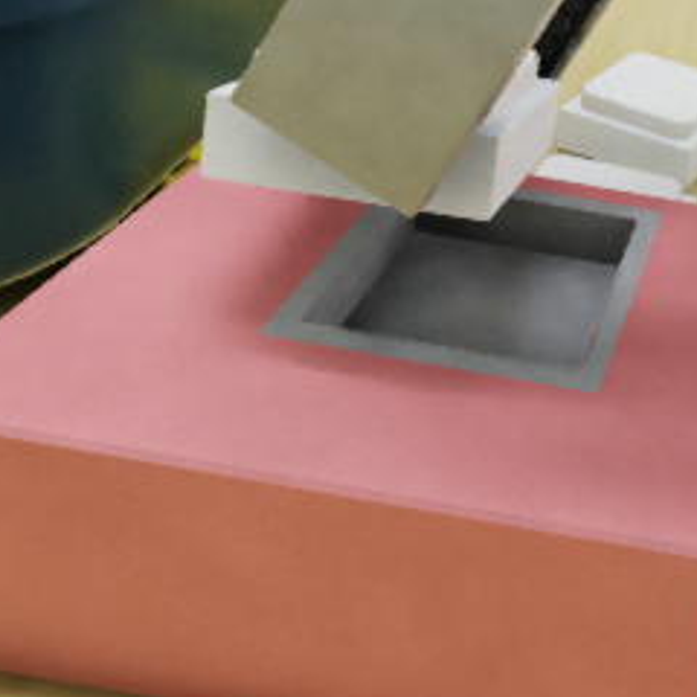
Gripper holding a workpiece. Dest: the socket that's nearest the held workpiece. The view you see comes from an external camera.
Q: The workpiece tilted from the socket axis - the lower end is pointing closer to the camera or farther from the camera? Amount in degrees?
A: closer, 13°

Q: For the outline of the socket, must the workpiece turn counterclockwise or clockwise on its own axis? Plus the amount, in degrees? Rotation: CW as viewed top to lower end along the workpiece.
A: clockwise, 3°

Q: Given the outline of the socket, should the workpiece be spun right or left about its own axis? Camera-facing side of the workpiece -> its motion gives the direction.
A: left

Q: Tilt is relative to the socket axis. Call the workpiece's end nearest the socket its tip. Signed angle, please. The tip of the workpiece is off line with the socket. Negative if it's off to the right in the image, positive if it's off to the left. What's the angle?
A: 4°

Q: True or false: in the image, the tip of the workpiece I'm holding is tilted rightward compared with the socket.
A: False

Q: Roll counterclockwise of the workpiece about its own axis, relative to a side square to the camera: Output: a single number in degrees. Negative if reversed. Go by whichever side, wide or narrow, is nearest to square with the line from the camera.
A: -18
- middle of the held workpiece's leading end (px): (397, 161)
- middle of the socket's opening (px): (487, 264)
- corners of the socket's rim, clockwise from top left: (415, 180), (637, 220), (577, 370), (299, 321)
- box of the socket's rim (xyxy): [299, 180, 637, 370]
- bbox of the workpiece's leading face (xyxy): [197, 112, 551, 222]
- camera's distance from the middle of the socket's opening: 14.5 cm
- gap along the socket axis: 13.5 mm
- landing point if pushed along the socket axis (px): (394, 253)
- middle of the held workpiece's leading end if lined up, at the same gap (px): (493, 173)
